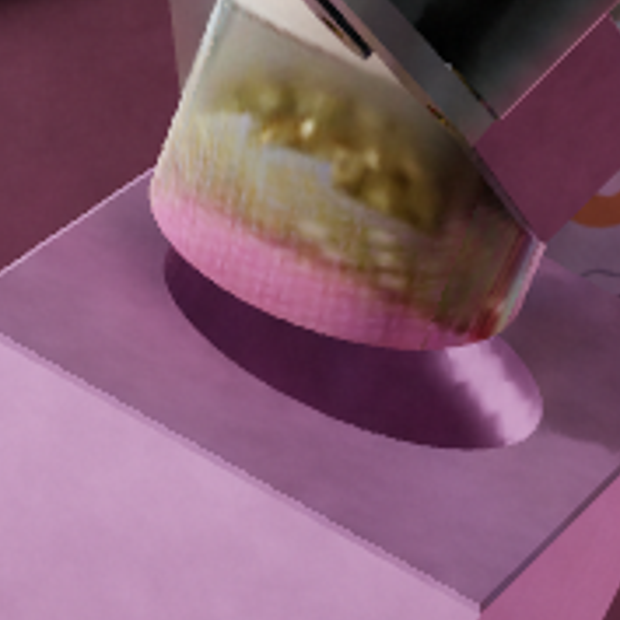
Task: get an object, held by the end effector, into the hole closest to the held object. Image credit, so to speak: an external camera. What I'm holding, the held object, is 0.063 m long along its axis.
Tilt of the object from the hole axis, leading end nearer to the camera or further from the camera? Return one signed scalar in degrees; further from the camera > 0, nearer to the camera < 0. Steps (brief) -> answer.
If it were straight, the object would be seen about 69° from end-on
It's seen about 65° from end-on
Its tail end leans 69 - 65 = 4° nearer to the camera, so its leading end points further from the camera
Answer: +4

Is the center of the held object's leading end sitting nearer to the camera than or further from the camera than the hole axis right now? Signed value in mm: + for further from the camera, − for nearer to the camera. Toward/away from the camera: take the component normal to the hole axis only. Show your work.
Leading end at (334, 246), hole at (353, 335)
Gap along the axis ≈ 7.5 mm
Pushed straight in, it lands at (311, 294)
Its miss has a component of 18.3 px further from the camera
Scale that way ≈ 2.83 px/mm
Offset = 18.3 / 2.83 = 6.5 mm
Answer: +6.5

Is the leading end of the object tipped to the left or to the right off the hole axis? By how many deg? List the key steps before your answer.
Leading end at (334, 246)
20 mm back along its center line: (385, 115)
If it were straight, that would be at (397, 115)
The difference has a component of 10.9 px to the left
At about 7.78 px/mm, that's 10.9 / 7.78 = 1.4 mm
Its tail end leans asin(1.4 / 20) = 4° that way, so its leading end points to the right
Answer: right, 4°

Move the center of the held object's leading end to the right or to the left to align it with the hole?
right
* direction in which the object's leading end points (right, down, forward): [-0.31, 0.83, 0.46]
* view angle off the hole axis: 68°
